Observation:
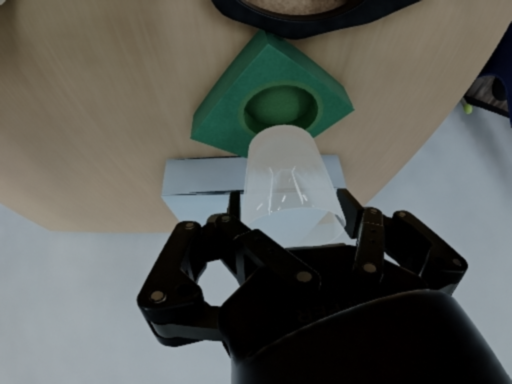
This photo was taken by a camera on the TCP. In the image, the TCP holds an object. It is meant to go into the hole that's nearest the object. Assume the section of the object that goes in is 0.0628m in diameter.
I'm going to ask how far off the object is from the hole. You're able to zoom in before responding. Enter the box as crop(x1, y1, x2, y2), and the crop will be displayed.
crop(180, 30, 430, 280)
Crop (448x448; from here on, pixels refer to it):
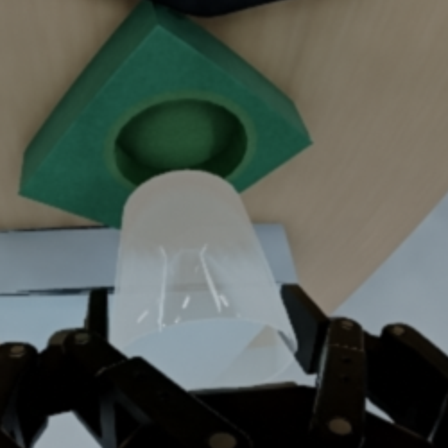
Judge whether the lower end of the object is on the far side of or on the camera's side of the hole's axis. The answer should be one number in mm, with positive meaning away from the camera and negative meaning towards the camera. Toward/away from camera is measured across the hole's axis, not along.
+21.1
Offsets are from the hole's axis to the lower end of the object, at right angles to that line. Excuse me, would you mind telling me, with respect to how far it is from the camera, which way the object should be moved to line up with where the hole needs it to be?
Nearer the camera
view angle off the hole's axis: 46°
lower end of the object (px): x=183, y=217
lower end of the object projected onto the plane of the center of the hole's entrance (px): x=177, y=180
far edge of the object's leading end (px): x=189, y=255
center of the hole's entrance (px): x=181, y=151
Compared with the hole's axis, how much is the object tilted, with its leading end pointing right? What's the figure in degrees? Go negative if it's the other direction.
0
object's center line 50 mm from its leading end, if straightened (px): x=196, y=310
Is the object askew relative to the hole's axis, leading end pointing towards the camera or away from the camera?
away
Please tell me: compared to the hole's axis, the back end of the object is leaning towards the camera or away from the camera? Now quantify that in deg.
towards, 10°
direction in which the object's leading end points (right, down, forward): [-0.03, -0.82, 0.58]
